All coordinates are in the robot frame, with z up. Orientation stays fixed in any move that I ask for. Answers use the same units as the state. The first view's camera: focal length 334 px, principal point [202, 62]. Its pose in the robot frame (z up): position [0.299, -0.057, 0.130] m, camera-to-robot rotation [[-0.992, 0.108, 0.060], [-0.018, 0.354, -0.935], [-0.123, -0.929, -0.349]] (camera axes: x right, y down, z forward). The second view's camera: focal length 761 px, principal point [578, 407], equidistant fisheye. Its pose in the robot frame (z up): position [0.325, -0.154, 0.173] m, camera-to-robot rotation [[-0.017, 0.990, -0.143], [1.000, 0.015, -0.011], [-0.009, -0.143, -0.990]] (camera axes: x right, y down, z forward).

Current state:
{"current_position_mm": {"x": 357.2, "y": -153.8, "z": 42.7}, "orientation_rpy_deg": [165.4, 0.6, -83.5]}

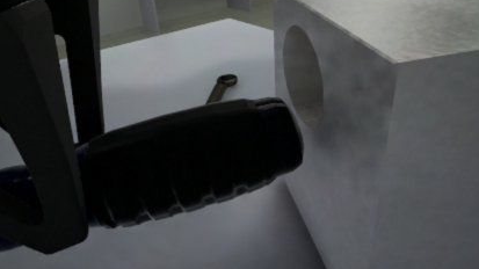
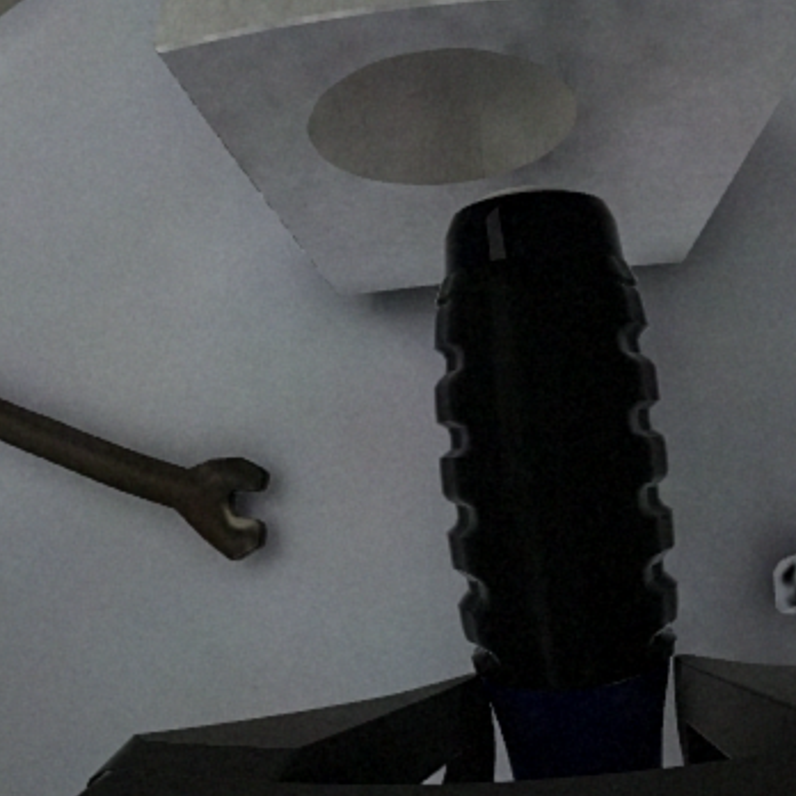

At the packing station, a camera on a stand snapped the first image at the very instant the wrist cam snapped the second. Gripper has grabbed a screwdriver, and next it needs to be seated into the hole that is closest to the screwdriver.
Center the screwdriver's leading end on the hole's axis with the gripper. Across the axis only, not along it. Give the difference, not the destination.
{"x": 1.4, "y": -10.6, "z": 15.8}
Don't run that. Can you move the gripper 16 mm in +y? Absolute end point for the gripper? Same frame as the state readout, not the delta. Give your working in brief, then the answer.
Now at {"x": 357.2, "y": -153.8, "z": 42.7}
Move by {"x": 0.0, "y": 16.0, "z": 0.0}
x: 357.2 + 0.0 = 357.2
y: -153.8 + 16.0 = -137.8
z: 42.7 + 0.0 = 42.7
Answer: {"x": 357.2, "y": -137.8, "z": 42.7}
